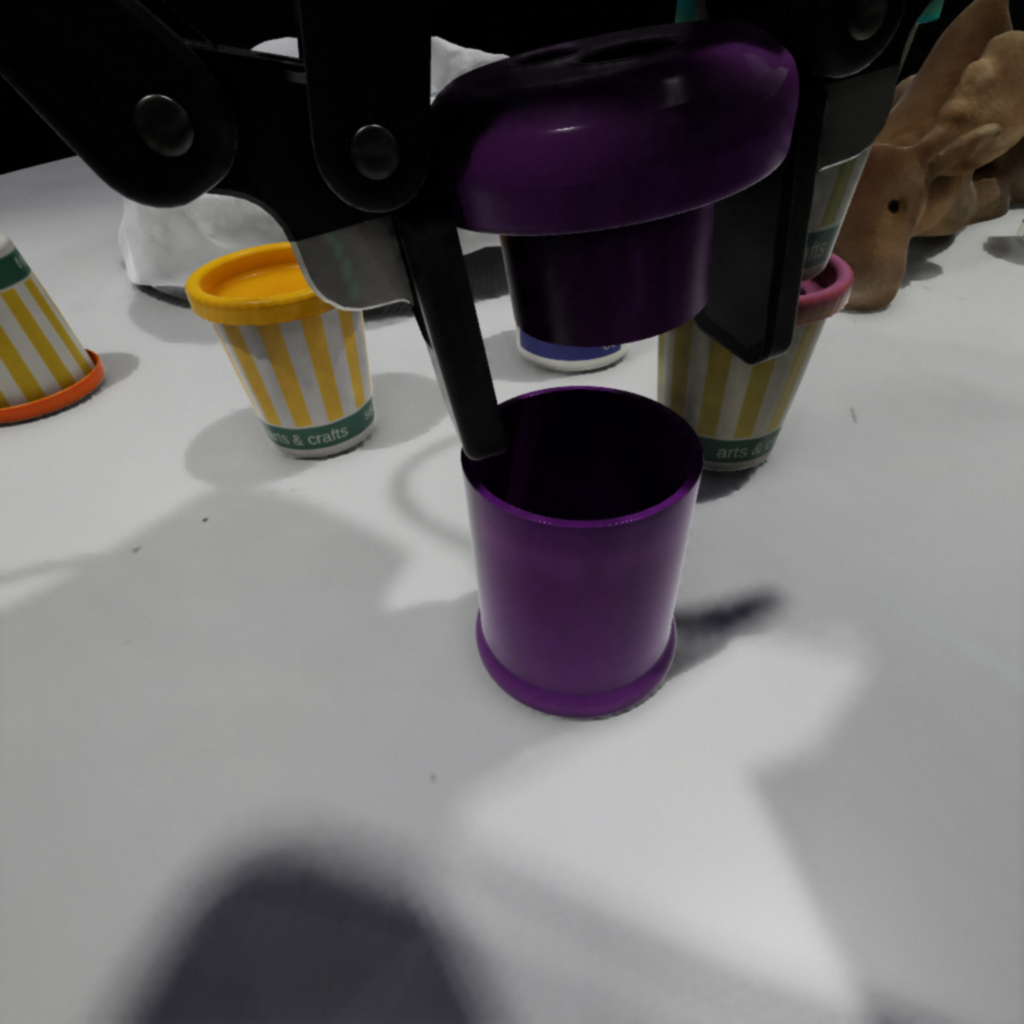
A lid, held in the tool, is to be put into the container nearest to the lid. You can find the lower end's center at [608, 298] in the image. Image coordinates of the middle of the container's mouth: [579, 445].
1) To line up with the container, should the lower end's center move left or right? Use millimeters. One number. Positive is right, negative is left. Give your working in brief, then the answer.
Lower end at [608, 298], container at [579, 445]
Gap along the axis ≈ 26.1 mm
Pushed straight in, it lands at [600, 441]
Its miss has a component of 20.0 px right
Scale that way ≈ 5.64 px/mm
Offset = 20.0 / 5.64 = 3.5 mm
Final answer: -3.5
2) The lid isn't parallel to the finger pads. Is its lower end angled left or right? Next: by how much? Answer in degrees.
left, 1°
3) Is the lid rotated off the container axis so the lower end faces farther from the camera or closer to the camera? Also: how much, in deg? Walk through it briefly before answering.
If it were straight, the lid would be seen about 68° from end-on
It's seen about 66° from end-on
Its rear end leans 68 - 66 = 2° closer to the camera, so its lower end points farther from the camera
Final answer: farther, 2°
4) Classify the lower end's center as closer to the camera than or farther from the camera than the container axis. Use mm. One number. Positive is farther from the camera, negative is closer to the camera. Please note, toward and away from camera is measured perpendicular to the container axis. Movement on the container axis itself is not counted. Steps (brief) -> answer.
Lower end at [608, 298], container at [579, 445]
Gap along the axis ≈ 26.1 mm
Pushed straight in, it lands at [600, 441]
Its miss has a component of 4.6 px farther from the camera
Scale that way ≈ 3.22 px/mm
Offset = 4.6 / 3.22 = 1.4 mm
Final answer: 1.4
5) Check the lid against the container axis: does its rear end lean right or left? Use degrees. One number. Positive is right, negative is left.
-7
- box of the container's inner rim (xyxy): [469, 389, 694, 519]
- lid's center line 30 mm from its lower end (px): [592, 53]
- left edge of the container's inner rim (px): [470, 442]
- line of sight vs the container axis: 55°
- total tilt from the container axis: 7°
